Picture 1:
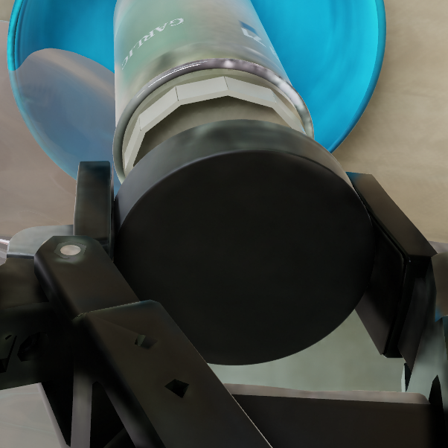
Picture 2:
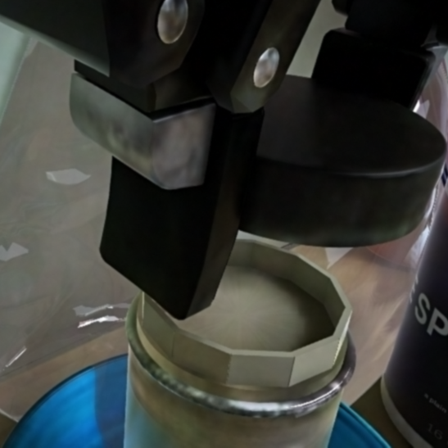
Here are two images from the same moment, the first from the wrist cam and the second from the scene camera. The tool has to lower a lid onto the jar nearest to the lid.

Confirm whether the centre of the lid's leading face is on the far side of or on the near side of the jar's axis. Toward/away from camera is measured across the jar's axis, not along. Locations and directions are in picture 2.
Near side

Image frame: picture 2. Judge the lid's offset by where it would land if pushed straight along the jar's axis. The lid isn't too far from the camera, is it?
No, it isn't.

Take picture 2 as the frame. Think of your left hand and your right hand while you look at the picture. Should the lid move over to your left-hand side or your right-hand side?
It should move over to the left-hand side.

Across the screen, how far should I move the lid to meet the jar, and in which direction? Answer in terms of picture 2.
3.8 mm to the left

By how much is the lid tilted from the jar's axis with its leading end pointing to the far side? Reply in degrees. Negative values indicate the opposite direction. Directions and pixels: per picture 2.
3

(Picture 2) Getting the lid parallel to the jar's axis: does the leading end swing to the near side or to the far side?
Near side

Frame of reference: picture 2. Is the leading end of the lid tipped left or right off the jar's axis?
Left

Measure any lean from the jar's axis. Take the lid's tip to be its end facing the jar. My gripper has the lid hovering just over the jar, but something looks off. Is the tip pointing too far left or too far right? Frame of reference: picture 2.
Too far left.
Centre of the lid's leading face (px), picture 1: (231,229)
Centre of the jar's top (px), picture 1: (217,173)
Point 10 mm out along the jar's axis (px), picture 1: (223,197)
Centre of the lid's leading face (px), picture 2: (282,174)
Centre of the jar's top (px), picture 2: (243,287)
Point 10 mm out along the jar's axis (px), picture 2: (250,247)
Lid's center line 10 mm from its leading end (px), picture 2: (295,124)
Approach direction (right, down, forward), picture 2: [-0.05, 0.89, 0.45]
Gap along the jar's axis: 27.2 mm
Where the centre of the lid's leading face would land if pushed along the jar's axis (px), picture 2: (261,293)
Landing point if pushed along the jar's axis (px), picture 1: (214,159)
